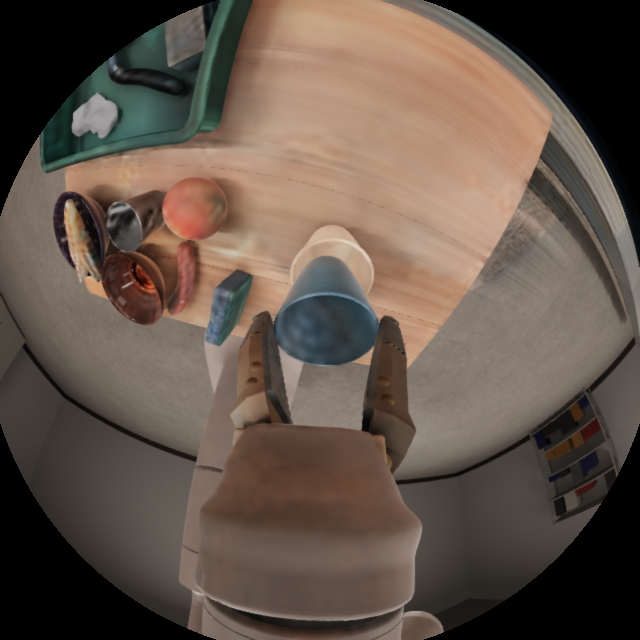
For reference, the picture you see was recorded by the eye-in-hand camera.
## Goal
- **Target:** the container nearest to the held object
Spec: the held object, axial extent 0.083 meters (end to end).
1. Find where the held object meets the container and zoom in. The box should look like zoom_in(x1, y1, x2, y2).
zoom_in(260, 210, 430, 380)
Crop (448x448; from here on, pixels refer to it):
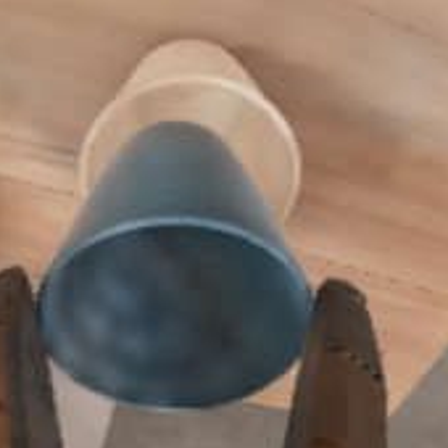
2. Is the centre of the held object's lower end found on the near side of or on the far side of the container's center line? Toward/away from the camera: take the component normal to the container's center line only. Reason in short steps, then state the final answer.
Leading end at (175,172), container at (189,180)
Gap along the axis ≈ 3.0 mm
Pushed straight in, it lands at (175,169)
Its miss has a component of 11.5 px to the near side
Scale that way ≈ 2.17 px/mm
Offset = 11.5 / 2.17 = 5.3 mm
Answer: near side
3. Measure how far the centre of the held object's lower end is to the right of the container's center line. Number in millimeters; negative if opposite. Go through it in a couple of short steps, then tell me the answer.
Leading end at (175,172), container at (189,180)
Gap along the axis ≈ 3.0 mm
Pushed straight in, it lands at (175,169)
Its miss has a component of 14.0 px left
Scale that way ≈ 2.53 px/mm
Offset = 14.0 / 2.53 = 5.5 mm
Answer: -5.5
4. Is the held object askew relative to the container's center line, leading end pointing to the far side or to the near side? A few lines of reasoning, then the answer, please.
Leading end at (175,172)
50 mm back along its center line: (175,256)
If it were straight, that would be at (174,250)
The difference has a component of 6.3 px to the far side
At about 2.44 px/mm, that's 6.3 / 2.44 = 2.6 mm
Its back end leans asin(2.6 / 50) = 3° that way, so its leading end points to the near side
Answer: near side
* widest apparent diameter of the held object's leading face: 123 px
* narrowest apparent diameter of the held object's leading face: 102 px
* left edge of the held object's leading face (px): (114,173)
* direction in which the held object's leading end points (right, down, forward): [0.03, -0.69, 0.72]
